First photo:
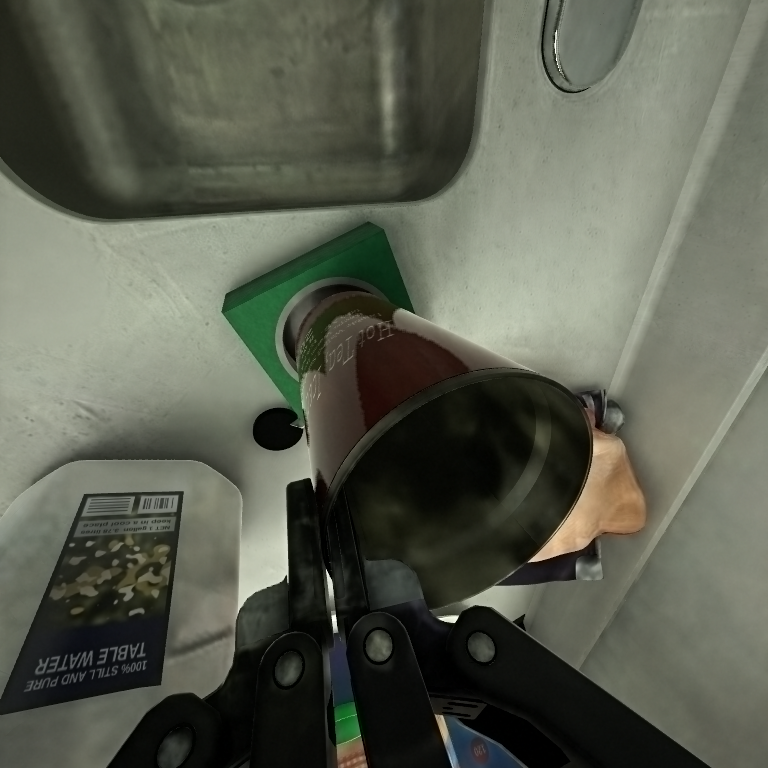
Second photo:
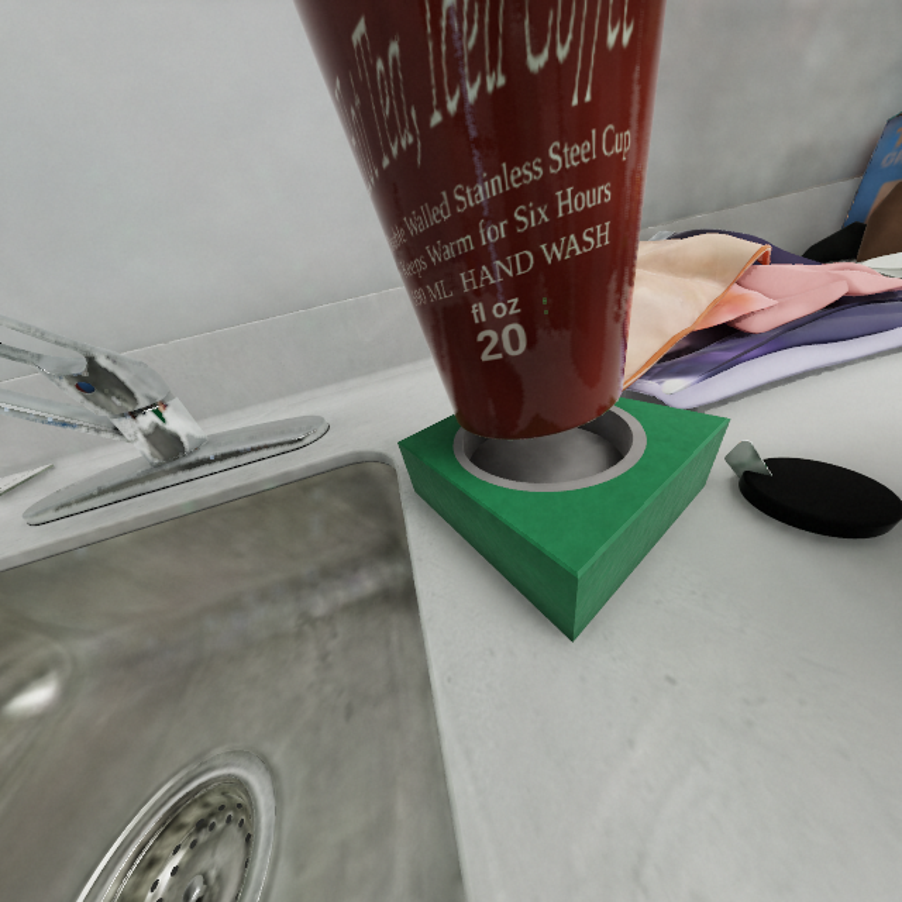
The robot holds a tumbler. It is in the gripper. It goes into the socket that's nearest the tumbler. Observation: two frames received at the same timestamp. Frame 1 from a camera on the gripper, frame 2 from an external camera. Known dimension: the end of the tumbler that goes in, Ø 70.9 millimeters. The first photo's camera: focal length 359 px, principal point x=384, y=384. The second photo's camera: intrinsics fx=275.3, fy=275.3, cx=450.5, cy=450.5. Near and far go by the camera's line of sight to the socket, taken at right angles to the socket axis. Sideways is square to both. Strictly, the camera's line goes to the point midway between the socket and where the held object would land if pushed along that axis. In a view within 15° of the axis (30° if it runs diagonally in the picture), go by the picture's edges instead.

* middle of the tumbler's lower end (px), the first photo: x=351, y=346
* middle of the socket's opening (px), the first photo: x=340, y=339
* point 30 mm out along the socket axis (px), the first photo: x=349, y=360
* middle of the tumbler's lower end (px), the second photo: x=531, y=399
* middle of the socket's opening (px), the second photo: x=539, y=431
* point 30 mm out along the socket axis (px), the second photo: x=537, y=367
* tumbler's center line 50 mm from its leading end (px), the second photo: x=512, y=270
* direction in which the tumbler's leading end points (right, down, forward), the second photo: [0.28, 0.81, 0.51]
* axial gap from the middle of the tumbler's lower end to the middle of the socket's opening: 1.5 cm
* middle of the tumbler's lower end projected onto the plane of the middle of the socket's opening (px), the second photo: x=532, y=428
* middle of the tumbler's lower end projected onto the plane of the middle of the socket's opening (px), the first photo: x=346, y=336
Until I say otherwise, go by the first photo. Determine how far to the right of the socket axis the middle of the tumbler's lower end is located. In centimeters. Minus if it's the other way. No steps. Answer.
0.5
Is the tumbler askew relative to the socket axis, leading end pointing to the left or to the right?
left
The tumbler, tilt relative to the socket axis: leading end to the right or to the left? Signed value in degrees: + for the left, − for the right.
4
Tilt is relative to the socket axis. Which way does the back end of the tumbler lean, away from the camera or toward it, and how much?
Toward the camera, 4 degrees.
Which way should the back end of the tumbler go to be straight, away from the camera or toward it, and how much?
Away from the camera, 4 degrees.
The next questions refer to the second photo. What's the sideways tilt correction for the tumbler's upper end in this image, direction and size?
Right, 5°
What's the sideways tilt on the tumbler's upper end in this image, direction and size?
Left, 5°
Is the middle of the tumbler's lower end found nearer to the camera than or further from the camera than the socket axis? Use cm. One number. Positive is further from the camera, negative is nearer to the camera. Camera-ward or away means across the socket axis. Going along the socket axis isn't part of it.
0.3
